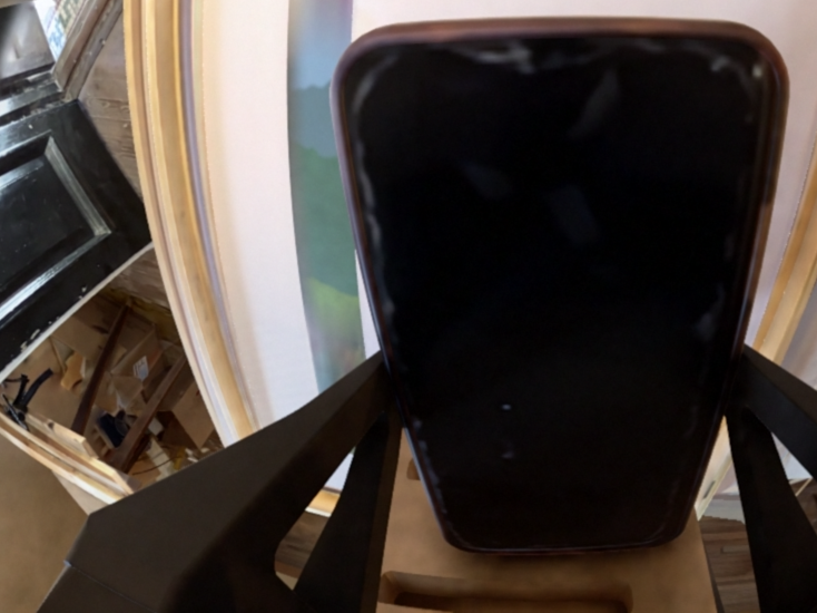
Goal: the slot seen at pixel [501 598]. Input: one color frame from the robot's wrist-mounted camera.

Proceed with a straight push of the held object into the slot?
Not yet. Move the held object 21.8 mm left and 16.3 mm to the near side. Then slide it straight in.
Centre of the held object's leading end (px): (564, 545)
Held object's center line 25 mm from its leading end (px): (564, 508)
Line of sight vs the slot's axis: 22.1 degrees
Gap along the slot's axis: 0.8 mm
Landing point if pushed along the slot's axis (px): (565, 546)
